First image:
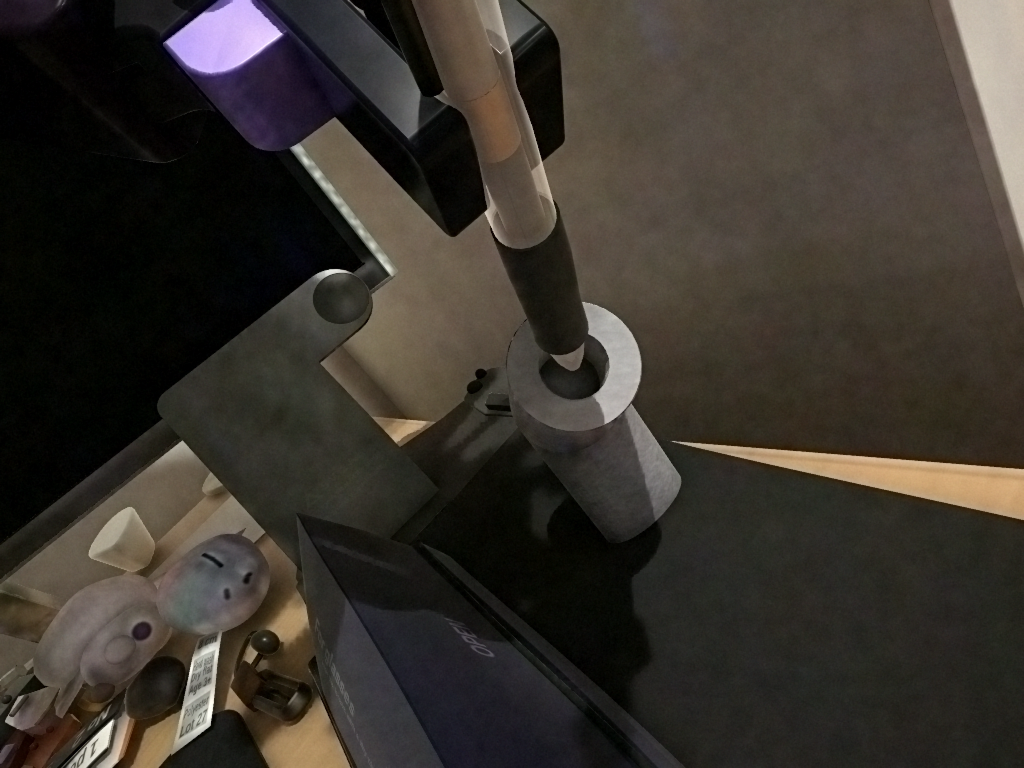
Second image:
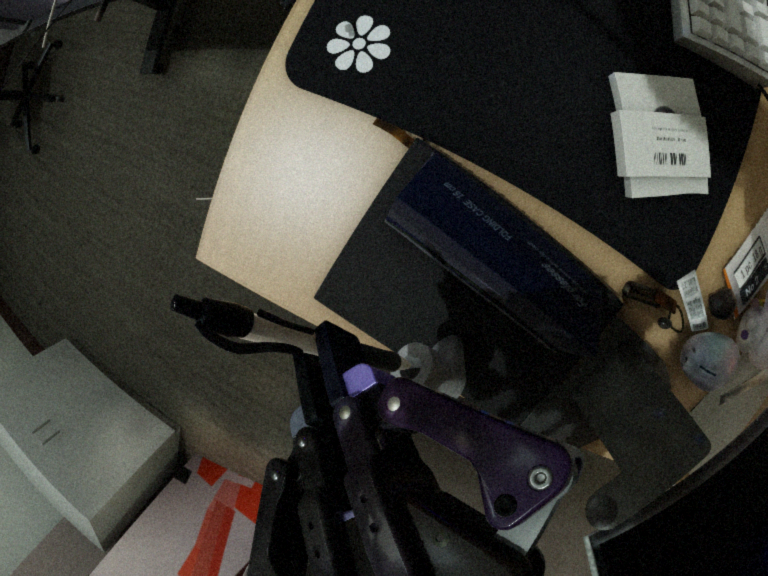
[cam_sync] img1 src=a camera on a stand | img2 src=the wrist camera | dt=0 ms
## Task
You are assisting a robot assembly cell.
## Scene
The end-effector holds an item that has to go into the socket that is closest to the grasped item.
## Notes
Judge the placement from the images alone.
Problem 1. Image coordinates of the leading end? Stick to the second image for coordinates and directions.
(408,365)
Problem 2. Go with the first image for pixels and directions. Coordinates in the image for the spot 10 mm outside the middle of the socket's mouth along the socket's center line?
(577,353)
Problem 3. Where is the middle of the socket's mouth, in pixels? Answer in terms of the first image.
(573,364)
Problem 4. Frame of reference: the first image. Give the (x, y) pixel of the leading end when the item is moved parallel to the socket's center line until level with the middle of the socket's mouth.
(572,366)
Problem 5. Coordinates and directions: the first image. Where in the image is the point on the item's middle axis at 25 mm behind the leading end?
(554,313)
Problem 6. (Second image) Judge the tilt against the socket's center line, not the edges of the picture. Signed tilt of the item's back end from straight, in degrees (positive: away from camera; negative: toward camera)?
-14°
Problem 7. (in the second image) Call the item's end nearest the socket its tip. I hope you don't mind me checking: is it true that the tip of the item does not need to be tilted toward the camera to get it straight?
No
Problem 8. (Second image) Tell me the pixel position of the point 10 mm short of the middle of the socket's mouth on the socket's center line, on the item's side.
(399,362)
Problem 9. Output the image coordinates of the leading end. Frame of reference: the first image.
(572,363)
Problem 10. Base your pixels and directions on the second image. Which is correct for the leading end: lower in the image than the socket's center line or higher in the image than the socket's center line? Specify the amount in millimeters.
0.4 mm higher
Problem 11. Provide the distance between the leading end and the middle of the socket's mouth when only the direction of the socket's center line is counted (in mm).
2.3
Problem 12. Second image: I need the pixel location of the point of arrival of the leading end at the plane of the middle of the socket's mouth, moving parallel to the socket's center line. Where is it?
(410,366)
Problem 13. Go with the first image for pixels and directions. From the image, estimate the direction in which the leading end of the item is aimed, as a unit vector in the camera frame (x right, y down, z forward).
[0.23, 0.35, 0.91]
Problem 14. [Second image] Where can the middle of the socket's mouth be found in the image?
(410,366)
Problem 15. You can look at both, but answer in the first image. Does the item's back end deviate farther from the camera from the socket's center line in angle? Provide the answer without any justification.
Yes
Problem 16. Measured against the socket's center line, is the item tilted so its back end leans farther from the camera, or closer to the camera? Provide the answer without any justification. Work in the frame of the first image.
Farther
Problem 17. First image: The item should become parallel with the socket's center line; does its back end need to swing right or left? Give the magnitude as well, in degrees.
14° right
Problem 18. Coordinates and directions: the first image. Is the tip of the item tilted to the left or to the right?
The tip is tilted to the right.
